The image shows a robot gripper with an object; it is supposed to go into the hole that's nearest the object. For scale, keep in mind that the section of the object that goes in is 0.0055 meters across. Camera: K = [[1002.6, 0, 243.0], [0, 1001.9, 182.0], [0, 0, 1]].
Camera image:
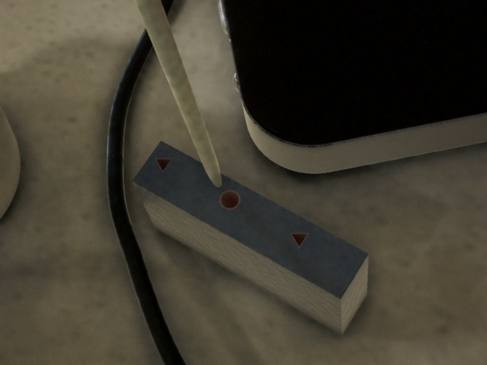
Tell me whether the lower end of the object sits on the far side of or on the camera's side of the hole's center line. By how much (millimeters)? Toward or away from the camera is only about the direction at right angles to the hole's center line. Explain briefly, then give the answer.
Leading end at [218, 185], hole at [229, 199]
Gap along the axis ≈ 3.0 mm
Pushed straight in, it lands at [219, 188]
Its miss has a component of 14.0 px away from the camera
Scale that way ≈ 2.43 px/mm
Offset = 14.0 / 2.43 = 5.8 mm
=> Far side, 5.8 mm
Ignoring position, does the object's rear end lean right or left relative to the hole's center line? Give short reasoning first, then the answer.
Leading end at [218, 185]
50 mm back along its center line: [195, 122]
If it were straight, that would be at [199, 124]
The difference has a component of 4.0 px left
At about 3.05 px/mm, that's 4.0 / 3.05 = 1.3 mm
Its rear end leans asin(1.3 / 50) = 1° that way, so its leading end points right
=> Left
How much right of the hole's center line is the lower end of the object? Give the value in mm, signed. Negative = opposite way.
-2.5
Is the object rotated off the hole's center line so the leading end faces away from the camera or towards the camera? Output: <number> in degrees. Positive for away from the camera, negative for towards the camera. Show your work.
Leading end at [218, 185]
50 mm back along its center line: [195, 122]
If it were straight, that would be at [199, 124]
The difference has a component of 2.3 px away from the camera
At about 2.68 px/mm, that's 2.3 / 2.68 = 0.9 mm
Its rear end leans asin(0.9 / 50) = 1° that way, so its leading end points towards the camera
=> -1
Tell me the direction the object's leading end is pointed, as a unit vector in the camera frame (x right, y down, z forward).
[0.13, 0.41, 0.90]
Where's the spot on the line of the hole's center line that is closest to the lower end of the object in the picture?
[228, 196]
